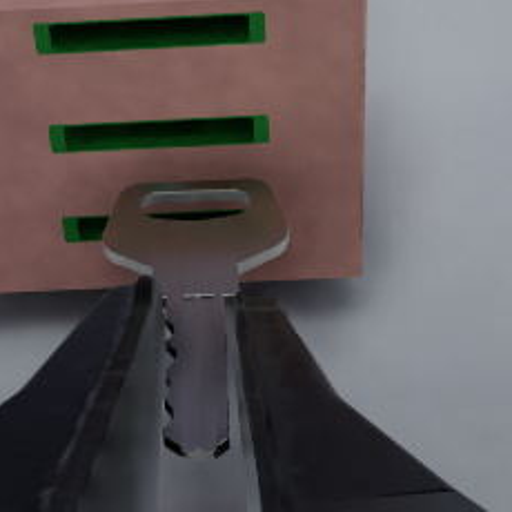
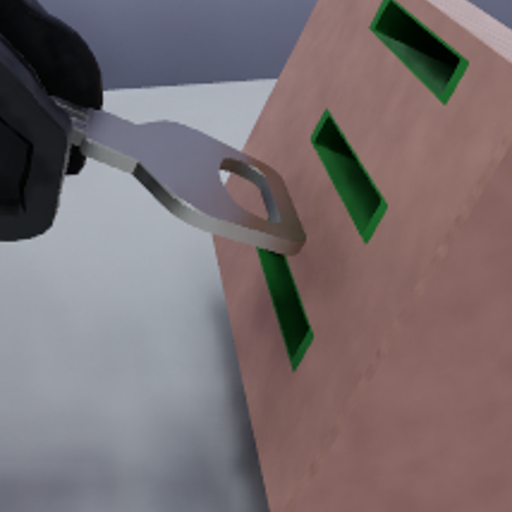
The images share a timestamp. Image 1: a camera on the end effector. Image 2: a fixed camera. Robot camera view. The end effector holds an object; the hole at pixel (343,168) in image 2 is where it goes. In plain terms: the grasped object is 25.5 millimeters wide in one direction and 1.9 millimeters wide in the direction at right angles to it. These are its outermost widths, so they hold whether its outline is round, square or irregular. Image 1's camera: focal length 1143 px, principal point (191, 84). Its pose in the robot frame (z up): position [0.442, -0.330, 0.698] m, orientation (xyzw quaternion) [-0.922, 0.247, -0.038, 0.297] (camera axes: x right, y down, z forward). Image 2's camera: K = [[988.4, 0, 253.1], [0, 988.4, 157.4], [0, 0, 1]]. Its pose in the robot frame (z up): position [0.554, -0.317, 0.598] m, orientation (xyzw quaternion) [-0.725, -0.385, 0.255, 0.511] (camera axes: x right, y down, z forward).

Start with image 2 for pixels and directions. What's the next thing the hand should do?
Shift the object 7.1 mm toward the top of the picture and 3.1 mm further from the camera. Then slide it straight in.
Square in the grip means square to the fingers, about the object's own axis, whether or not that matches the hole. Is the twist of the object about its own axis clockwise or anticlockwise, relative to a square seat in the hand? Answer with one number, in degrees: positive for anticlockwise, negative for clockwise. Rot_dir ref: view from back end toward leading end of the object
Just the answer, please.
-0.3
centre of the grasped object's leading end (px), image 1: (195, 185)
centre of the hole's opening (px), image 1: (158, 134)
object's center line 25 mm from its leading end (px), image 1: (195, 299)
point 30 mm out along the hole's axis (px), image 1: (151, 265)
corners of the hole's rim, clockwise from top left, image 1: (63, 126), (253, 117), (254, 141), (66, 151)
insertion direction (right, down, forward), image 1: [0.01, -0.51, 0.86]
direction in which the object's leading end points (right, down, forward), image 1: [0.00, -0.50, 0.86]
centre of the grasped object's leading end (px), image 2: (291, 212)
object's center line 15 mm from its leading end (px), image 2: (172, 163)
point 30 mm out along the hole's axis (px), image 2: (109, 68)
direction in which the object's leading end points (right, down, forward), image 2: [0.89, 0.37, 0.28]
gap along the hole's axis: 5.0 mm
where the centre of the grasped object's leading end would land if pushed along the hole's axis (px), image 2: (329, 227)
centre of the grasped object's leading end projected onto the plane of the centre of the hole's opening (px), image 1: (195, 165)
